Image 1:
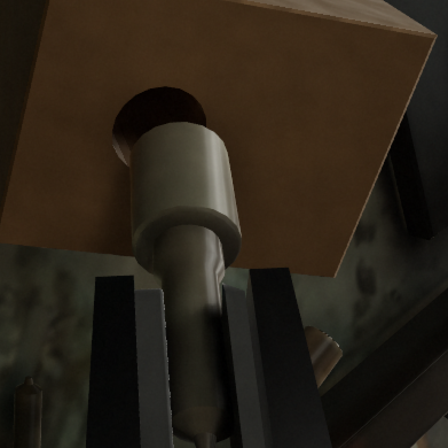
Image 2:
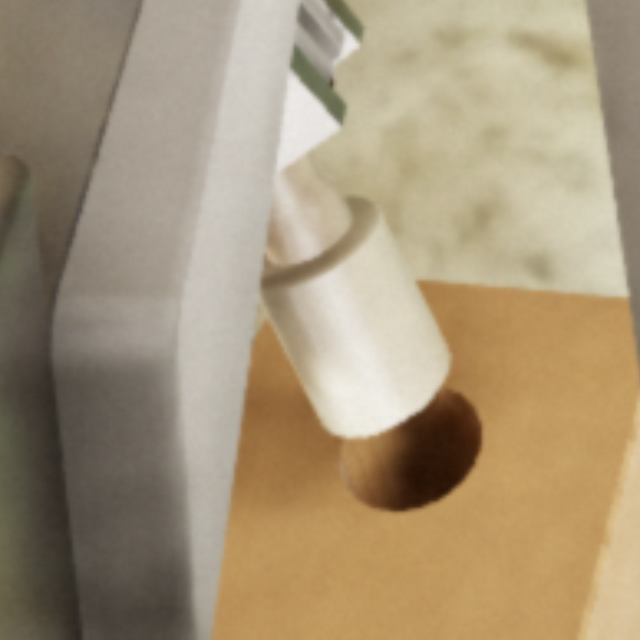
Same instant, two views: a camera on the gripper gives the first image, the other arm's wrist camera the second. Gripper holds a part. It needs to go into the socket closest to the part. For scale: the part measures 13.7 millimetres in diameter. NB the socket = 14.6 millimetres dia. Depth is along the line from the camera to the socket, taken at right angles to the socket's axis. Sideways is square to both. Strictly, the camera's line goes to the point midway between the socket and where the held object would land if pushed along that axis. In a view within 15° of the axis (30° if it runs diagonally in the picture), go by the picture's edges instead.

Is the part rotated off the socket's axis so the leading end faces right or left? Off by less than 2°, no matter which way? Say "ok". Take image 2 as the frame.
Right
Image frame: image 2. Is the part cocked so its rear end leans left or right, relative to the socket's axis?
Left
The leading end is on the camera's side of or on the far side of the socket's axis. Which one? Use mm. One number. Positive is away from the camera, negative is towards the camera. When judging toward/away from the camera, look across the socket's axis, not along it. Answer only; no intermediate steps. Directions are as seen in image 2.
-0.5
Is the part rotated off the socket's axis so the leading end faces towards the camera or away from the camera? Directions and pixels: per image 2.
Towards
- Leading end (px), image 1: [178, 158]
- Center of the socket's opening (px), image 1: [159, 131]
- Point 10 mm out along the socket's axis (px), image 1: [177, 162]
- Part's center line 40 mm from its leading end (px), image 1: [201, 408]
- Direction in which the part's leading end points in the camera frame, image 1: [0.04, -0.61, 0.79]
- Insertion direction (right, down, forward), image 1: [-0.15, -0.43, 0.89]
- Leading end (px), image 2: [387, 387]
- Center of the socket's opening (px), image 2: [410, 445]
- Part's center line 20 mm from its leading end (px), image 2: [299, 213]
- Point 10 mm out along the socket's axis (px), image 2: [384, 372]
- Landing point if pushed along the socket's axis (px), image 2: [409, 450]
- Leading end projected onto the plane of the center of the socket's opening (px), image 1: [162, 131]
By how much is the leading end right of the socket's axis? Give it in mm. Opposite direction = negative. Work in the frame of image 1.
+0.4
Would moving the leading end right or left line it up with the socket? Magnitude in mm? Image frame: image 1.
Left, 0.4 mm
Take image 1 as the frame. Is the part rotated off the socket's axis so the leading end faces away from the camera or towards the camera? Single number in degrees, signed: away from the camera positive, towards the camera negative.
-6
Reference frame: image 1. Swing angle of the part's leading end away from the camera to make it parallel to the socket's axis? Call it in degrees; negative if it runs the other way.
+6
